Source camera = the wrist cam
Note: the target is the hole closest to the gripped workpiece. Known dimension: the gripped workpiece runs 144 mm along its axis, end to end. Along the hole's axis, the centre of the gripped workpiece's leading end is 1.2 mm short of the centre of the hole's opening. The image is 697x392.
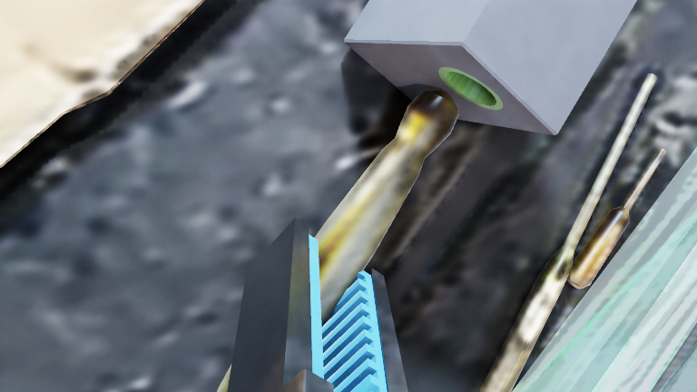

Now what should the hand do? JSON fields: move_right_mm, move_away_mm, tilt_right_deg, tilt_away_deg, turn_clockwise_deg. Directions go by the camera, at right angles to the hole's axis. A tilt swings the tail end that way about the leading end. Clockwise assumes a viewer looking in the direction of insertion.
{"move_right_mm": 3.6, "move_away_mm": -9.5, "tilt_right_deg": 3, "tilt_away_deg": -1, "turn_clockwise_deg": 0}

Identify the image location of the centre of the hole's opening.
[470, 88]

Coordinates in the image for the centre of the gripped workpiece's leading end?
[445, 96]

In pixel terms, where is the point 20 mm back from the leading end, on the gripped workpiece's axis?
[394, 170]

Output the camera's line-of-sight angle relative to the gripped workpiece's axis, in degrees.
74.3

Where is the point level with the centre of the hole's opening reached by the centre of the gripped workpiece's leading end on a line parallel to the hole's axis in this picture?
[448, 91]

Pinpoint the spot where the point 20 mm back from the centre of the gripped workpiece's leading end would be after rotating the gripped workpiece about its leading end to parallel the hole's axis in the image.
[398, 173]
